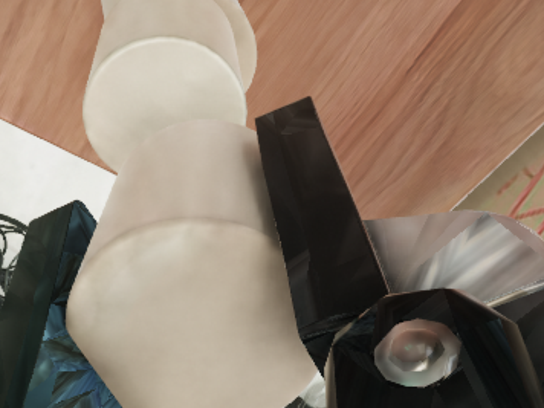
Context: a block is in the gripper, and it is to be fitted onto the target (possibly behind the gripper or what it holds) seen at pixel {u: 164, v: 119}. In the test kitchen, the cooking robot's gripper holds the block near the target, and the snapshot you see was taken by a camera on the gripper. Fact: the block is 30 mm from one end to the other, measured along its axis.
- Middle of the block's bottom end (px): (207, 210)
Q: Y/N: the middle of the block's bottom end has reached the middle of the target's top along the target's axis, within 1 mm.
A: No
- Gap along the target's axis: 22 mm
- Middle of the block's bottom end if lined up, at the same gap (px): (161, 189)
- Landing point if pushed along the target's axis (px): (203, 138)
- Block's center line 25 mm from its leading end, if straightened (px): (215, 336)
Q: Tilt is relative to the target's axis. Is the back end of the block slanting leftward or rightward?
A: It slants leftward.
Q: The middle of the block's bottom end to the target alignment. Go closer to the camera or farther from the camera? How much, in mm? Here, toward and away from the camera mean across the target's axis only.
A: Closer, 4 mm
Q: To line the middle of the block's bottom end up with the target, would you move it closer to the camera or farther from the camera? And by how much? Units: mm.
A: Closer, 4 mm
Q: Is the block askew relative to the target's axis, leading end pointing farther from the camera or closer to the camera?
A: Farther
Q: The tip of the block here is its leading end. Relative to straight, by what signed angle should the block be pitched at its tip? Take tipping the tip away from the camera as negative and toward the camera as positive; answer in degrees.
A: +9.0°
